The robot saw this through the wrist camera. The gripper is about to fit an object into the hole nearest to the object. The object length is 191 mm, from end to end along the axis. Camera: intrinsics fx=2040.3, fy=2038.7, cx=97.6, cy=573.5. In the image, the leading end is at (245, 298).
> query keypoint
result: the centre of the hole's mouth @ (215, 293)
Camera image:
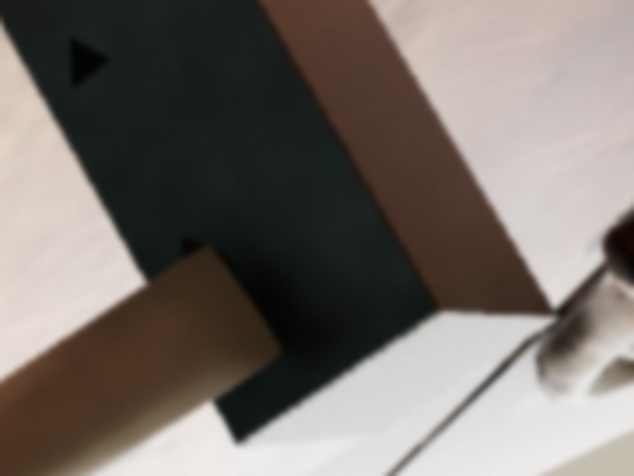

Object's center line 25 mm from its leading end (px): (169, 348)
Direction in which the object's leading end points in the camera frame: [0.34, -0.30, 0.89]
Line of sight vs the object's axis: 19 degrees
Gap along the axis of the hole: 1.8 mm
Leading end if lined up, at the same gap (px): (207, 293)
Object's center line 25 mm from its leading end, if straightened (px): (130, 292)
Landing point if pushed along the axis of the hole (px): (252, 298)
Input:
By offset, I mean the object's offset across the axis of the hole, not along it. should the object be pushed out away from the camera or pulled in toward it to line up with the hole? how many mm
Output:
pushed out away from the camera, 4.2 mm
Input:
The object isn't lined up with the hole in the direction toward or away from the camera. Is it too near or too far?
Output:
Too near
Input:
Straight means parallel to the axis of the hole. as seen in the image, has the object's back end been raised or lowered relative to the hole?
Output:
it's been lowered.
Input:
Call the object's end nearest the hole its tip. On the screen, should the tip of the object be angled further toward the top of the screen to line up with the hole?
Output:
No
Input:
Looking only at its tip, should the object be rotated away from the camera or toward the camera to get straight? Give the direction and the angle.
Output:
Toward the camera, 9°
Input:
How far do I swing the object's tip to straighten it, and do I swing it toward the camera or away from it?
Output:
9°, toward the camera
